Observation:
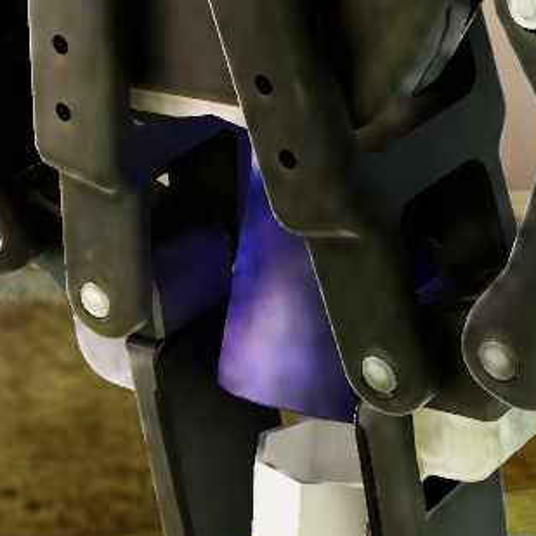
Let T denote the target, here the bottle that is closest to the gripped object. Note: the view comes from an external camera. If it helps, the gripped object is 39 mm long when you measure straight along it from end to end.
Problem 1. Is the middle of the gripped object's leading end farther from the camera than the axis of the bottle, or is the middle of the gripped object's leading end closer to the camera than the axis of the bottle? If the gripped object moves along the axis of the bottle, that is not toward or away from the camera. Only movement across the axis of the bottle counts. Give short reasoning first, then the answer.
Bottom at (342, 400), bottle at (336, 450)
Gap along the axis ≈ 6.6 mm
Pushed straight on, it lands at (340, 444)
Its miss has a component of 6.7 px farther from the camera
Scale that way ≈ 3.02 px/mm
Offset = 6.7 / 3.02 = 2.2 mm
Answer: farther
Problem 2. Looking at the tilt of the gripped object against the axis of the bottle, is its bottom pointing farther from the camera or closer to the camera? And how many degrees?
14° closer
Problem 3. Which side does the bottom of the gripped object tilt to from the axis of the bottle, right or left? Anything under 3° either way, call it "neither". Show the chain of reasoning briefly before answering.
Bottom at (342, 400)
10 mm back along its center line: (354, 329)
If it were straight, that would be at (346, 333)
The difference has a component of 7.9 px right
At about 7.32 px/mm, that's 7.9 / 7.32 = 1.1 mm
Its top leans asin(1.1 / 10) = 6° that way, so its bottom points left
Answer: left
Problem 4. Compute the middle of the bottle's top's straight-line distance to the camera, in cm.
29.8 cm
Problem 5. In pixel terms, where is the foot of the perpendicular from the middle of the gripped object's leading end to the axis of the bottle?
(339, 406)
